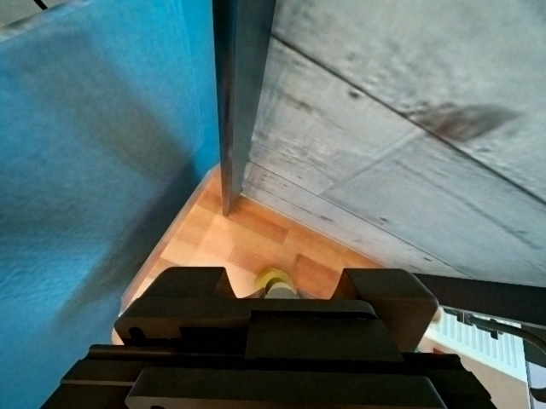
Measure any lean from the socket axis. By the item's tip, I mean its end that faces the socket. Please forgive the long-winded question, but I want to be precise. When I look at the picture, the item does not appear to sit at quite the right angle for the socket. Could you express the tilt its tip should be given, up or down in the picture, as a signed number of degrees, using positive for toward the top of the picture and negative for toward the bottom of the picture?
+7°

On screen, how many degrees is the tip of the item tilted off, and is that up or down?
7°, down

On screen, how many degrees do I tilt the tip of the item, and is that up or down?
7°, up

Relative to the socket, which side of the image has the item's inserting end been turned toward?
Right

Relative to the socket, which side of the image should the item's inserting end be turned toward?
Left

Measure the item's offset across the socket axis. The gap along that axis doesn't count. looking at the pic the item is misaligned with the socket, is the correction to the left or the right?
to the right

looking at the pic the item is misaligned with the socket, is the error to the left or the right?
to the left

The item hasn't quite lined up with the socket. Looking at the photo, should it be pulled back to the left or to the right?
It should be pulled back to the right.
